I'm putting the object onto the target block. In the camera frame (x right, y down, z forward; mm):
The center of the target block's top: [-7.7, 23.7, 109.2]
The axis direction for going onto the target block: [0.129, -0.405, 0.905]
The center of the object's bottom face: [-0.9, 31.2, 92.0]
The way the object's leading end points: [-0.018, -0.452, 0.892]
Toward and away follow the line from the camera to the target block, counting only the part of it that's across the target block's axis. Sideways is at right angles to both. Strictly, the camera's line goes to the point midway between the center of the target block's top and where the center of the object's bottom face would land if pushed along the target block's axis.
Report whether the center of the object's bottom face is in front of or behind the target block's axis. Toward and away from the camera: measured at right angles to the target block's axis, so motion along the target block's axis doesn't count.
In front

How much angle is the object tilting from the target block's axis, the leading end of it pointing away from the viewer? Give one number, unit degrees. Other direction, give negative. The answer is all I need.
-1

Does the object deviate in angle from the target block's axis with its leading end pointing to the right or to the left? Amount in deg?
Left, 9 degrees

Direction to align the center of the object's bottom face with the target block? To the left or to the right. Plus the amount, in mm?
Left, 8.9 mm
